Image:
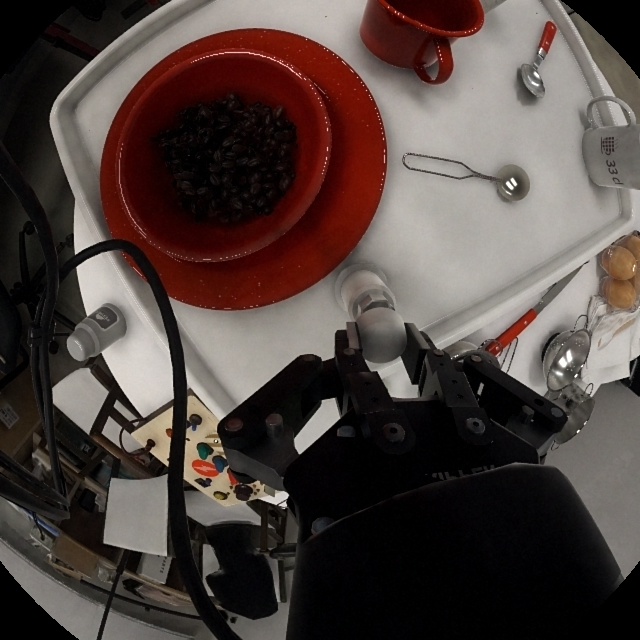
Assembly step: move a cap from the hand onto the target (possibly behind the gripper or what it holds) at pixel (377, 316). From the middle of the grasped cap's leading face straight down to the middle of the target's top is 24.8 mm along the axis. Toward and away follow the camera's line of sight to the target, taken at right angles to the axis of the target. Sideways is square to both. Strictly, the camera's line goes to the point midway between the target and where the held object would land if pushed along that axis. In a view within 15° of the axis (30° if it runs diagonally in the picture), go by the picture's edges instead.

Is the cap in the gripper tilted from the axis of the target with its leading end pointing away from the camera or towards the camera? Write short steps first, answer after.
Leading end at [379, 330]
10 mm back along its center line: [381, 339]
If it were straight, that would be at [382, 337]
The difference has a component of 1.4 px away from the camera
At about 1.48 px/mm, that's 1.4 / 1.48 = 0.9 mm
Its rear end leans asin(0.9 / 10) = 5° that way, so its leading end points towards the camera
Answer: Towards

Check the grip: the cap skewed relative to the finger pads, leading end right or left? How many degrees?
0°

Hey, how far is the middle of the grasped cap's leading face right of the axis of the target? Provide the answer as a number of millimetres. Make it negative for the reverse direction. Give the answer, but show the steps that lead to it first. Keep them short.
Leading end at [379, 330], target at [377, 316]
Gap along the axis ≈ 24.8 mm
Pushed straight on, it lands at [370, 315]
Its miss has a component of 5.4 px left
Scale that way ≈ 1.43 px/mm
Offset = 5.4 / 1.43 = 3.8 mm
Answer: -3.8

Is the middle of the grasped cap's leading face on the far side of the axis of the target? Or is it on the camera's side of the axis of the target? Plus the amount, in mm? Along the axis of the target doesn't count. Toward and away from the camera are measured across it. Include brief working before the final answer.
Leading end at [379, 330], target at [377, 316]
Gap along the axis ≈ 24.8 mm
Pushed straight on, it lands at [370, 315]
Its miss has a component of 4.4 px towards the camera
Scale that way ≈ 1.3 px/mm
Offset = 4.4 / 1.3 = 3.4 mm
Answer: Camera's side, 3.4 mm
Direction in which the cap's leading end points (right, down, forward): [0.04, -0.53, 0.85]
